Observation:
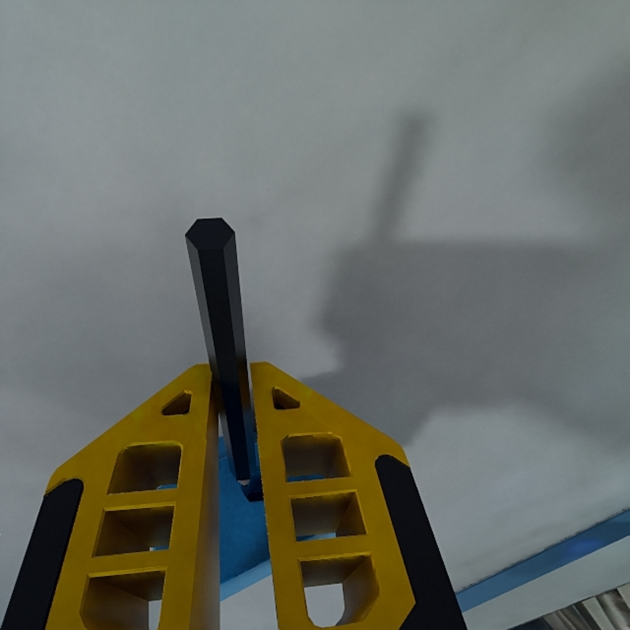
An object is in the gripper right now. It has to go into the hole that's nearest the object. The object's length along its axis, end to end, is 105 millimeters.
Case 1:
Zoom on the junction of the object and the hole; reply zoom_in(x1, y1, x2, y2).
zoom_in(200, 420, 310, 530)
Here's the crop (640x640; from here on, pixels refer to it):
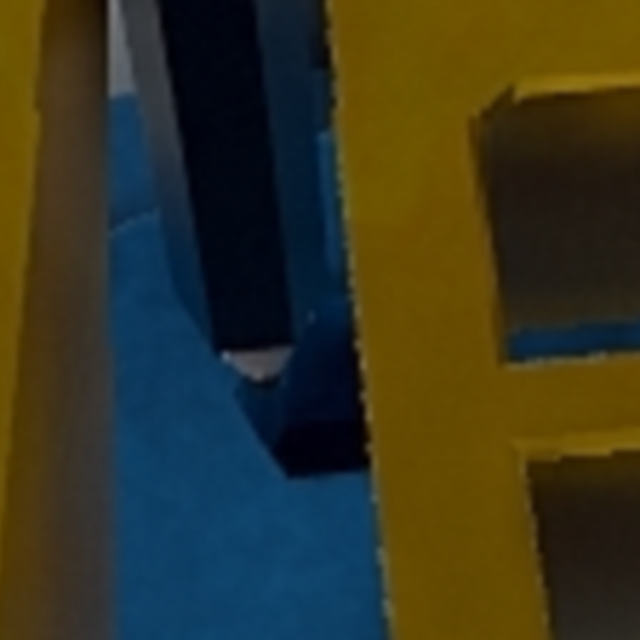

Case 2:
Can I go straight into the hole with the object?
Not yet. Swing the object's back end 2.1° to the right and 6.7° toward the bottom of the picture, pivoting on its leading end. Shift the object 3.3 mm to the right. Then slide it straight in.
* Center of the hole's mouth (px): [332, 384]
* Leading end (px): [265, 384]
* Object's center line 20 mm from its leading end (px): [243, 226]
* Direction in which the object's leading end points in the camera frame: [-0.05, 0.60, 0.80]

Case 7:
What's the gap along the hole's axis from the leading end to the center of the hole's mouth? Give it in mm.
Unclear when looking along the axis: probably 0 to 8 mm. A side view would help.
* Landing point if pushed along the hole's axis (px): [266, 392]
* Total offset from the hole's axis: 3.4 mm
